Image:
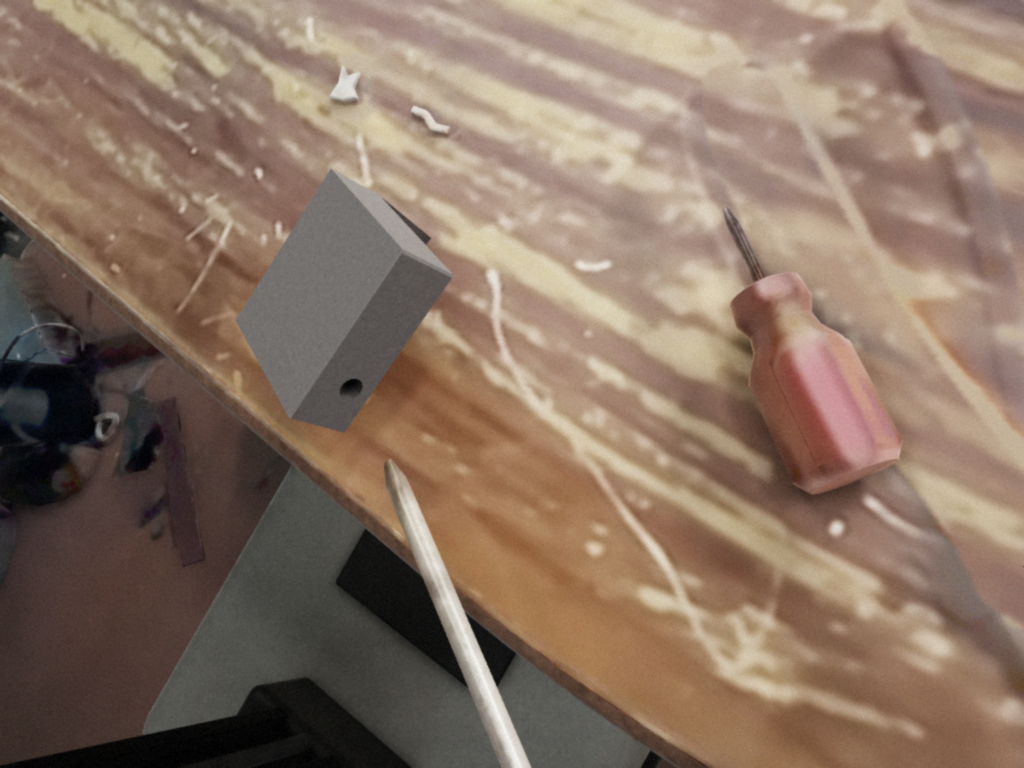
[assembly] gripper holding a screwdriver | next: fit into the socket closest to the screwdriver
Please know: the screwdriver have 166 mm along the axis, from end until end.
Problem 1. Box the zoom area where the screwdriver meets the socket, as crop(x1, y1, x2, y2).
crop(220, 350, 500, 630)
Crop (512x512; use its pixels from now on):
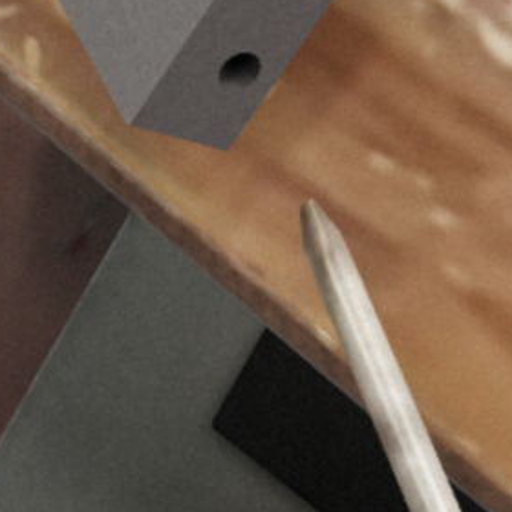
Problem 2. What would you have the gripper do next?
Tilt the screwdriver's tail end 9° to the right and 17° toward the viewer, pivoting on its leading end. Shift the screwdriver 1.9 mm to the right and 1.4 mm away from the viewer. Then guide it straight in.
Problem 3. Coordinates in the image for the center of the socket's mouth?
(239, 71)
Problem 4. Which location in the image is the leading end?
(305, 203)
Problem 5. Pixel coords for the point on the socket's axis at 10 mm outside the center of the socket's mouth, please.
(270, 118)
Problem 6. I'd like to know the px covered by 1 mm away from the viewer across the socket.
5.8
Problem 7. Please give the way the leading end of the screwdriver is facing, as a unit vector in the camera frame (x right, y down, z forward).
[-0.42, -0.80, 0.43]
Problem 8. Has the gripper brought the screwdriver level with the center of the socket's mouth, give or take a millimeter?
No
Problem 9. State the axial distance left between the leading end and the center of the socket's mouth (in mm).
25.8 mm
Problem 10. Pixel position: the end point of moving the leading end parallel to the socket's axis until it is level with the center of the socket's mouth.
(222, 72)
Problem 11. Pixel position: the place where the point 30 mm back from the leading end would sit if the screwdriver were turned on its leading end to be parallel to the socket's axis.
(424, 389)
